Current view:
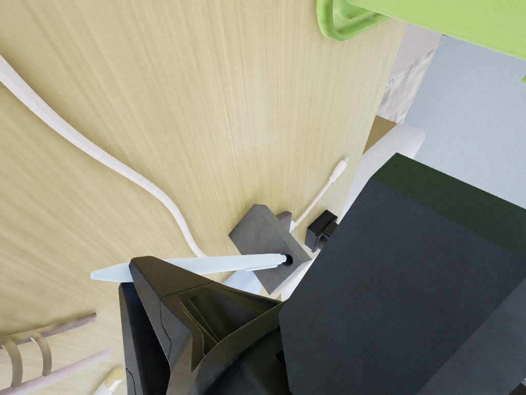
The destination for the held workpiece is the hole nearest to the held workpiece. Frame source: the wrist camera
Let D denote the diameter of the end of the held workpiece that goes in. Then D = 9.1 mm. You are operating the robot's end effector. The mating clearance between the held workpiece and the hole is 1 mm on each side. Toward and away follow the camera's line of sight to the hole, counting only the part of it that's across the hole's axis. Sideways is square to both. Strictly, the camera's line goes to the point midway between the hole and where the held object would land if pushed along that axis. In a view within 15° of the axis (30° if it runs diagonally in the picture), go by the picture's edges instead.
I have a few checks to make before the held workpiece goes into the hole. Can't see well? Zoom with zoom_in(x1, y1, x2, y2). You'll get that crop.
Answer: zoom_in(230, 220, 330, 320)
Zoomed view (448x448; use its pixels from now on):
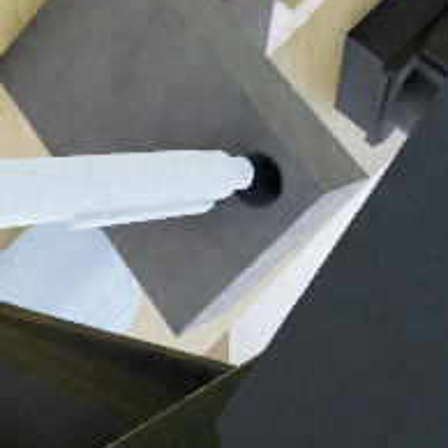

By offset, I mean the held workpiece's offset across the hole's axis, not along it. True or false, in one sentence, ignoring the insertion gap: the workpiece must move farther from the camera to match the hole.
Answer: False, it must not move farther from the camera.

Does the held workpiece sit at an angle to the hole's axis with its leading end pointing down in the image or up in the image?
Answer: down

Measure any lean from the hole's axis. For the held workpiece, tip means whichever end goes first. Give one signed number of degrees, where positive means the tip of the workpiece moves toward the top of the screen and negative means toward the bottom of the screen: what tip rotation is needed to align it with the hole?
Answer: 6

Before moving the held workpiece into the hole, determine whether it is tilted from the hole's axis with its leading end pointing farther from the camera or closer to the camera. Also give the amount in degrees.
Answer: closer, 4°
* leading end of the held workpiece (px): (240, 172)
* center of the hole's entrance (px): (256, 180)
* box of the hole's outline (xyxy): [232, 151, 281, 208]
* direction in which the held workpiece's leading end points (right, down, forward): [0.61, 0.15, 0.78]
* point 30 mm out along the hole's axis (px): (180, 203)
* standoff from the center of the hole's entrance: 2 mm
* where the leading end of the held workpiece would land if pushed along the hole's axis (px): (243, 171)
